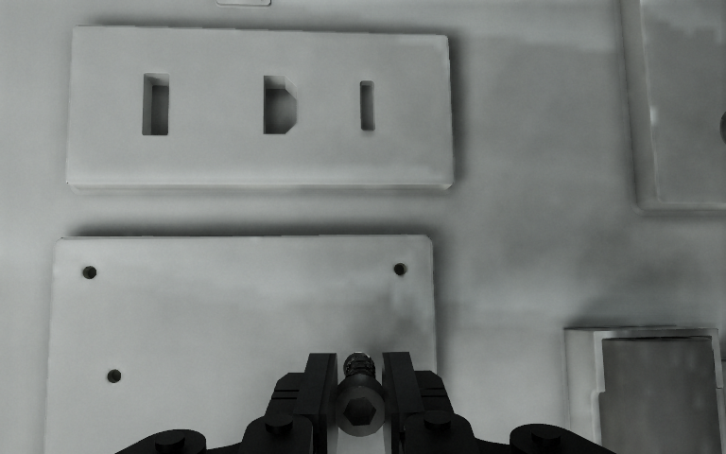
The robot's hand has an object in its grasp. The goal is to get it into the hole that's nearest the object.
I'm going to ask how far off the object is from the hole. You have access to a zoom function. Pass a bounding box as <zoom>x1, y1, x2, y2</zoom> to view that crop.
<zoom>320, 330, 420, 430</zoom>
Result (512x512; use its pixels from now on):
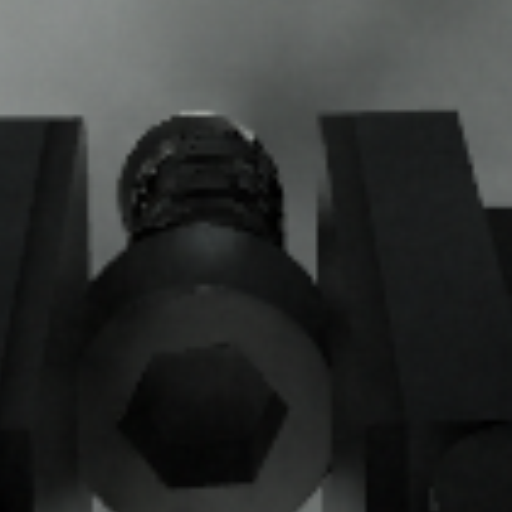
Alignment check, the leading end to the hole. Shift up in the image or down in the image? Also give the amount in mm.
0.4 mm down
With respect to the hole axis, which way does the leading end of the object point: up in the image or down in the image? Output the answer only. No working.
Up
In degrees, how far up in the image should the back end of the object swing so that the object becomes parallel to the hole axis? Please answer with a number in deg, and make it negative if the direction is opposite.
16
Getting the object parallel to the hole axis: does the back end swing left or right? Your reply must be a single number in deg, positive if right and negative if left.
6
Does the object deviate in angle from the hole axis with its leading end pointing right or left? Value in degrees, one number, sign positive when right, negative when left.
6
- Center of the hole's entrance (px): [197, 193]
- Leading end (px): [208, 197]
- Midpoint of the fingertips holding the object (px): [202, 362]
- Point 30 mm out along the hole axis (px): [259, 248]
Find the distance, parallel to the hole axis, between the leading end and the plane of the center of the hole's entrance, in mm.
Unclear from nearly end-on: roughly 0 to 10 mm. A side view would help.
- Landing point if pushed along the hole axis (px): [196, 187]
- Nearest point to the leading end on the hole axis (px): [209, 203]
